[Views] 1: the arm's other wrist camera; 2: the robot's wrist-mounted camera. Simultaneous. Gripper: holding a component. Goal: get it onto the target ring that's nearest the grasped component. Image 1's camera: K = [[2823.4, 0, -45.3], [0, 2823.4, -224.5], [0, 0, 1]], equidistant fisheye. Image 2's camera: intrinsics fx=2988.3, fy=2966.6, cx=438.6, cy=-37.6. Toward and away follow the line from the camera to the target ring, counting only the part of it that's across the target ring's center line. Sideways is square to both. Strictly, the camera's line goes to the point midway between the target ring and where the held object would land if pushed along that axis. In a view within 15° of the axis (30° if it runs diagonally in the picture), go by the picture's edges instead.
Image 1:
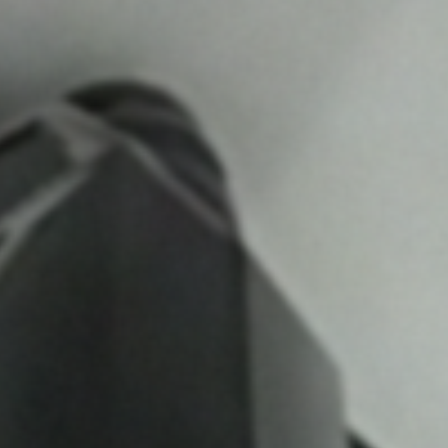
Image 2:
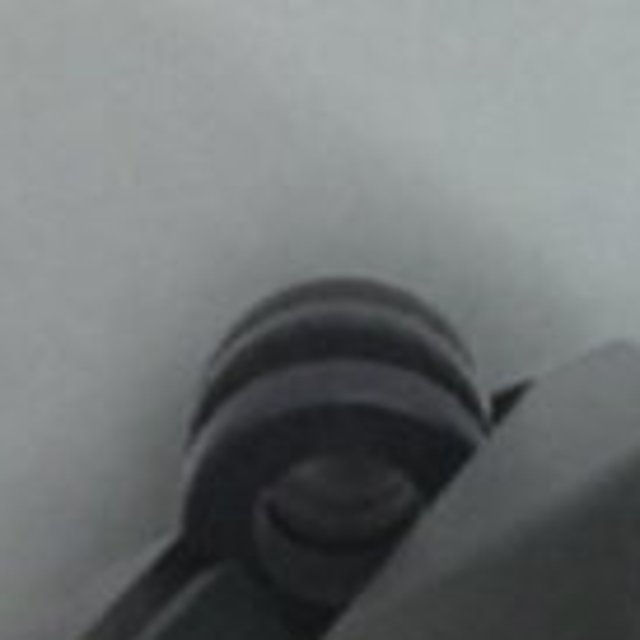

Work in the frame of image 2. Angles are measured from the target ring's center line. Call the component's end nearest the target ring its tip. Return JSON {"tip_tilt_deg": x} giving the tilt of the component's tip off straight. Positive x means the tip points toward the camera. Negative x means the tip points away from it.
{"tip_tilt_deg": 13.4}
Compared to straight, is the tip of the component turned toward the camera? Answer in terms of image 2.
Yes
